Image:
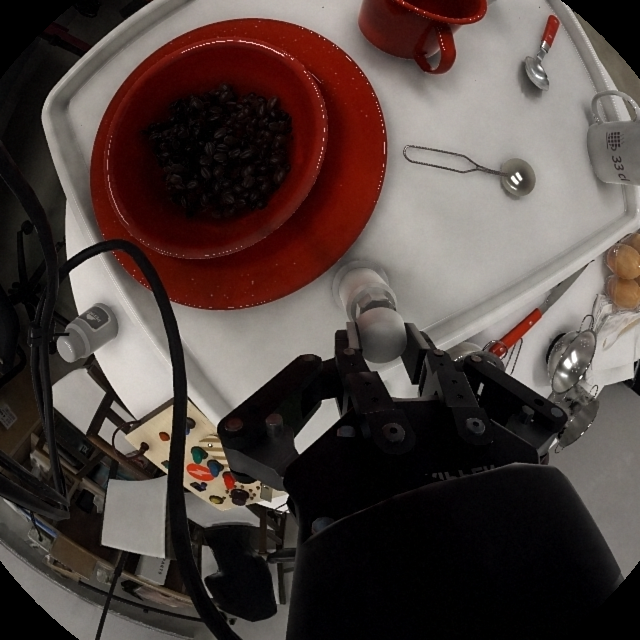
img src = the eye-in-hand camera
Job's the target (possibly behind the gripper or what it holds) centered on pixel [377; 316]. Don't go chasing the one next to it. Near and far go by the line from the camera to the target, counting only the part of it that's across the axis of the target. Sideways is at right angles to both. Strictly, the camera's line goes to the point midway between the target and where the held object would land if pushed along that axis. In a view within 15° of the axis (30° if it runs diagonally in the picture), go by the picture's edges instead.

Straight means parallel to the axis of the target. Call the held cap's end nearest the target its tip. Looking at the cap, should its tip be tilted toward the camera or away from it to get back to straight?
away
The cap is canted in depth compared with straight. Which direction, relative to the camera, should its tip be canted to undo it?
Away from the camera
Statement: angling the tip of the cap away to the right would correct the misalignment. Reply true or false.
false
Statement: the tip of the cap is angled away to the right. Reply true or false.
true
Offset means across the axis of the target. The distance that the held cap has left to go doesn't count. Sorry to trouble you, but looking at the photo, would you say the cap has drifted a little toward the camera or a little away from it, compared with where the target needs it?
away
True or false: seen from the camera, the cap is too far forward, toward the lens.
False
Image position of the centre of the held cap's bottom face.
[379, 330]
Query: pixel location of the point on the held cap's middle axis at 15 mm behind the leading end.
[382, 344]
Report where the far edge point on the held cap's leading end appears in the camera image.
[389, 347]
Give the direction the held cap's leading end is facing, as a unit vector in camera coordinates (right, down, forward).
[0.04, -0.53, 0.85]
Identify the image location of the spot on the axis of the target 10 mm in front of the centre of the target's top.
[381, 322]
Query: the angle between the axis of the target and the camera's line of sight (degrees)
25.9 degrees
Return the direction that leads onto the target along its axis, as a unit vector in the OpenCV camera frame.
[-0.03, -0.39, 0.92]
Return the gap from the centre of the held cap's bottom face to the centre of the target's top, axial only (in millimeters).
13.5 mm
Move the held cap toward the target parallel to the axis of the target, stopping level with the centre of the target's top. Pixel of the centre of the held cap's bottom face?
[374, 321]
